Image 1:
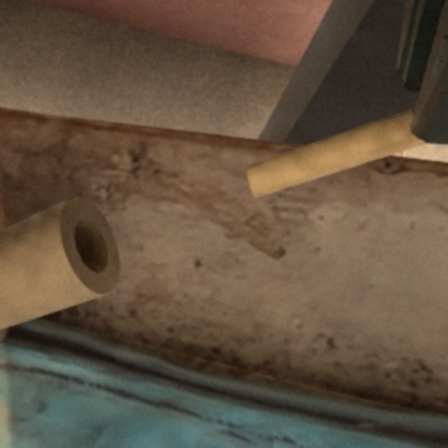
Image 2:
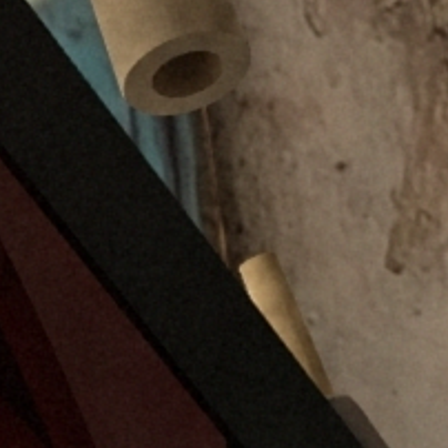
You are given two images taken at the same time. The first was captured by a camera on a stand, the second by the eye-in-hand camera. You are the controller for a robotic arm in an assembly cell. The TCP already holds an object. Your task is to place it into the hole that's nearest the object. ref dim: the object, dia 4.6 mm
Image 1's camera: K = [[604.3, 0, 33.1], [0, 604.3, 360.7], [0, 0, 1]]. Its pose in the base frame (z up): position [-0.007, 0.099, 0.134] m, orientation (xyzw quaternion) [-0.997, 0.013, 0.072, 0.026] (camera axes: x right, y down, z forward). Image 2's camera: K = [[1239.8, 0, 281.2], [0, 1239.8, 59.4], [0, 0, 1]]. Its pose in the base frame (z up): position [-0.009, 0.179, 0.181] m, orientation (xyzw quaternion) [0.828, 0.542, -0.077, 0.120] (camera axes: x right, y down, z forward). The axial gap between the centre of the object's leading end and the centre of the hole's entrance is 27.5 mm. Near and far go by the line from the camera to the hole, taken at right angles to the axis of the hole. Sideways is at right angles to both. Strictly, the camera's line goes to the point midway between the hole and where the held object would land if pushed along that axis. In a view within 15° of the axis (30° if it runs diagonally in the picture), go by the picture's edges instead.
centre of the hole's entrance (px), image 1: [91, 245]
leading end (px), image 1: [251, 181]
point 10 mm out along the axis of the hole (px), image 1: [143, 225]
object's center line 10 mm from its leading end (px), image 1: [329, 155]
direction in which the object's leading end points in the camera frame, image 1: [-0.83, 0.18, 0.53]
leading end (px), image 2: [258, 261]
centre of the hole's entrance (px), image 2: [187, 74]
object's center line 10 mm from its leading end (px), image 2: [291, 342]
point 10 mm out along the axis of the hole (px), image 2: [211, 138]
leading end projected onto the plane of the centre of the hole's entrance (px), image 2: [188, 74]
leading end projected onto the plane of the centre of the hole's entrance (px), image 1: [91, 245]

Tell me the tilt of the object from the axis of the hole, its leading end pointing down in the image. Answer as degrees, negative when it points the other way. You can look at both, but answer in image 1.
-4

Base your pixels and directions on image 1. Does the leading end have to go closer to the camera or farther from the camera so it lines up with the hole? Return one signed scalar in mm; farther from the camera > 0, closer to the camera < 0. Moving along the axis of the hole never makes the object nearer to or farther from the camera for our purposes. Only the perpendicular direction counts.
0.0

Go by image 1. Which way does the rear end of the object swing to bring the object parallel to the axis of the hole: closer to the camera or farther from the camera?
closer
